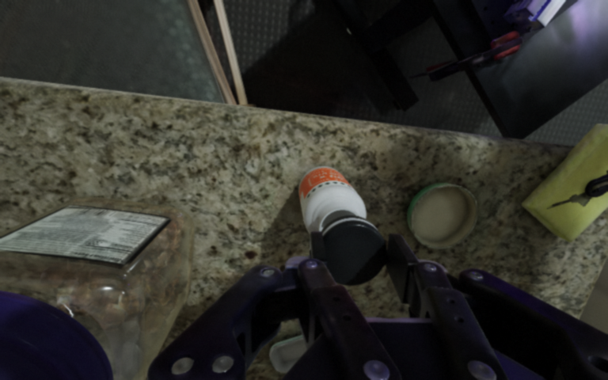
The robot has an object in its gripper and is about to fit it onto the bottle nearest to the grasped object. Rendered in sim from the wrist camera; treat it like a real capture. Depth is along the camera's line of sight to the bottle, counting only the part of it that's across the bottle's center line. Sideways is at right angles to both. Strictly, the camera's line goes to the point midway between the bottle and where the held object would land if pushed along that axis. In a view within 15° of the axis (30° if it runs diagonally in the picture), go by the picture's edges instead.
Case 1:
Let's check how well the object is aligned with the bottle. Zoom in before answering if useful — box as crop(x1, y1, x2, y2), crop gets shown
crop(300, 180, 420, 300)
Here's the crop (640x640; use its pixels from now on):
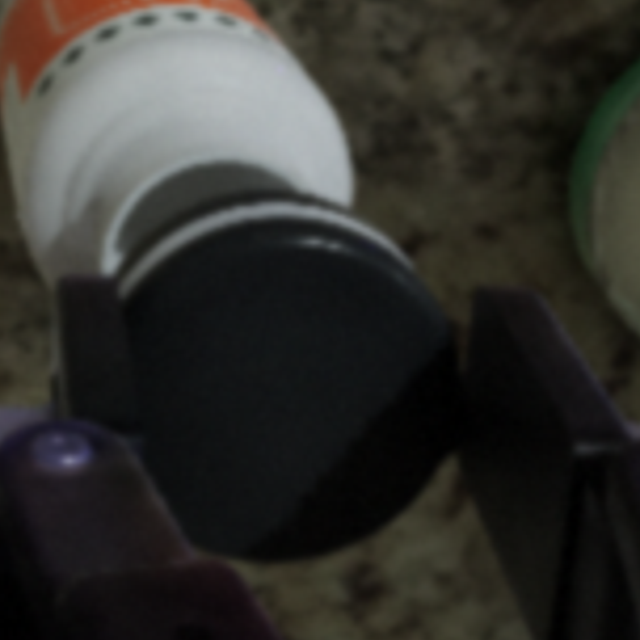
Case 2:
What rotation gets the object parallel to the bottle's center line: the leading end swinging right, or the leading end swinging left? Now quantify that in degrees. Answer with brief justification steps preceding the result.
Leading end at [258, 351]
10 mm back along its center line: [275, 388]
If it were straight, that would be at [278, 393]
The difference has a component of 1.2 px left
At about 9.05 px/mm, that's 1.2 / 9.05 = 0.1 mm
Its rear end leans asin(0.1 / 10) = 1° that way, so its leading end points right
Answer: Left, 1 degree
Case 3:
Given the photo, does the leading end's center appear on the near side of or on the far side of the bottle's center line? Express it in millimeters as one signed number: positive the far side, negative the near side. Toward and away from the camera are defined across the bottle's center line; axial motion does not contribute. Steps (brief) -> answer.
Leading end at [258, 351], bottle at [218, 262]
Gap along the axis ≈ 28.8 mm
Pushed straight on, it lands at [211, 251]
Its miss has a component of 12.7 px to the near side
Scale that way ≈ 6.72 px/mm
Offset = 12.7 / 6.72 = 1.9 mm
Answer: -1.9
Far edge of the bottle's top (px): [262, 356]
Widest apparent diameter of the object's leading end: 344 px
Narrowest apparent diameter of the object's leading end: 315 px
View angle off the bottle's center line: 27 degrees
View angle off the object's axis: 26 degrees
